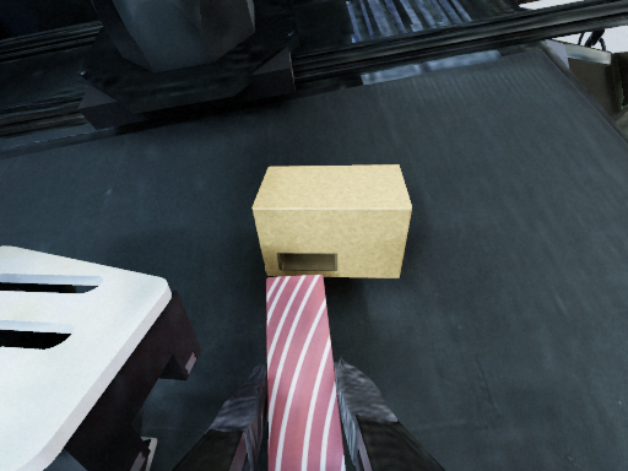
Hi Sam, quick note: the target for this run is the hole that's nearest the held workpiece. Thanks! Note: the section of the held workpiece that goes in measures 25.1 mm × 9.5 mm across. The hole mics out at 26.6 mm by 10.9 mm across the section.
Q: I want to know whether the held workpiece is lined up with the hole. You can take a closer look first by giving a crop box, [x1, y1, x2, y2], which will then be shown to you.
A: [120, 161, 430, 471]
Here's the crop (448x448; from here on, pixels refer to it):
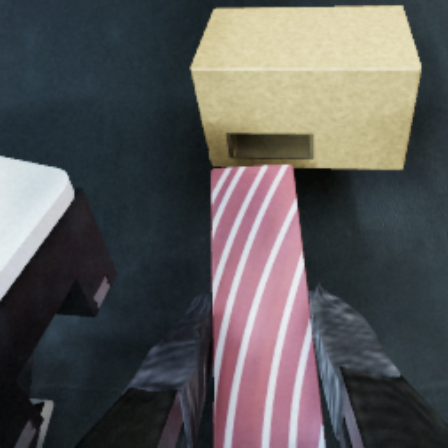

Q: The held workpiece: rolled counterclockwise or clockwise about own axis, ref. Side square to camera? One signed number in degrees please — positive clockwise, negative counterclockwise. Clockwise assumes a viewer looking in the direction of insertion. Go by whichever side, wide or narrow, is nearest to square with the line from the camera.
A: 0
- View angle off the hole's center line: 45°
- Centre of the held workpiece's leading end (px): (252,171)
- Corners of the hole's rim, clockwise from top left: (230,134), (309,135), (309,158), (233,157)
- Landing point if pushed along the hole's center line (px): (256,142)
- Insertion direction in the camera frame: [0.07, -0.64, 0.77]

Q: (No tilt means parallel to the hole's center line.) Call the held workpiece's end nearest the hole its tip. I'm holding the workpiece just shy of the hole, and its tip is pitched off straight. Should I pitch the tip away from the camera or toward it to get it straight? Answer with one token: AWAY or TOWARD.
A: AWAY

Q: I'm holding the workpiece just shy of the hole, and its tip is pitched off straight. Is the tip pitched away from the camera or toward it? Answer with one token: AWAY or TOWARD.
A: TOWARD

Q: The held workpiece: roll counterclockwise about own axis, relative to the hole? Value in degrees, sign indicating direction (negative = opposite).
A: -4

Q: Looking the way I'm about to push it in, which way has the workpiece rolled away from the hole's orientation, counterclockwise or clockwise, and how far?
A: Clockwise, 4°.
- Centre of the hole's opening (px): (270,146)
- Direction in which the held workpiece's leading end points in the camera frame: [-0.09, -0.81, 0.57]
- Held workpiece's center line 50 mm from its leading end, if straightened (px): (226,335)
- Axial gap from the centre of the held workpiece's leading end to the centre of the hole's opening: 13 mm

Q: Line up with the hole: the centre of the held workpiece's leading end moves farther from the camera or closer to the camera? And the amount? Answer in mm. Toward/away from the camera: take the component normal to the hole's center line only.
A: Farther, 1 mm
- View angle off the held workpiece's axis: 63°
